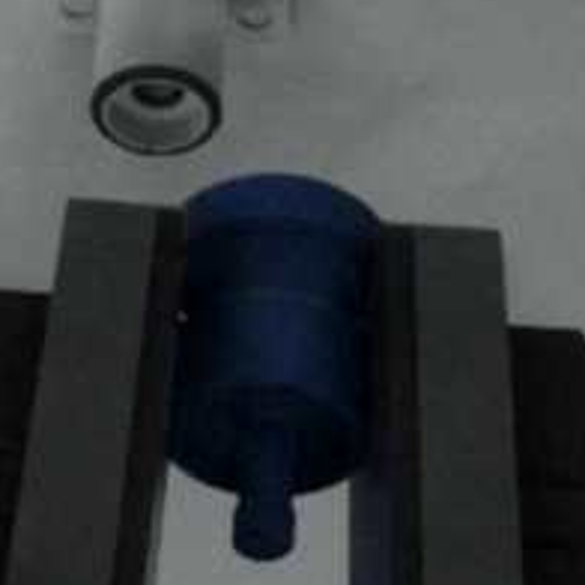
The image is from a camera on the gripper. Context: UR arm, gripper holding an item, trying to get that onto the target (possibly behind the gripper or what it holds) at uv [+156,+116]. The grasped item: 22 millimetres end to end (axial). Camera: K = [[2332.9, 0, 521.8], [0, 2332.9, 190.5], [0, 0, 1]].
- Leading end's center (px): (277, 240)
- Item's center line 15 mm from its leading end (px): (267, 447)
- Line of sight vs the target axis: 48°
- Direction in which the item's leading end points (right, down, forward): [-0.03, -0.77, 0.63]
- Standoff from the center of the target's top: 11.2 mm
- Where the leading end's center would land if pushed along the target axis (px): (281, 104)
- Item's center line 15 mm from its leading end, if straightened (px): (272, 444)
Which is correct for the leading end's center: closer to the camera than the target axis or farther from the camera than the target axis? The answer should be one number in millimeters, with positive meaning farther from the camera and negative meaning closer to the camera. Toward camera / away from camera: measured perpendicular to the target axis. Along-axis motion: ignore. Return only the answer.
-1.7
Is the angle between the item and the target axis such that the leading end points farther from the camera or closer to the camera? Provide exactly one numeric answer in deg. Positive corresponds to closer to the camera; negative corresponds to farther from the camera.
1
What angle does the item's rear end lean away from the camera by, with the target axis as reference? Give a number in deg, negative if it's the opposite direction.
1
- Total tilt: 1°
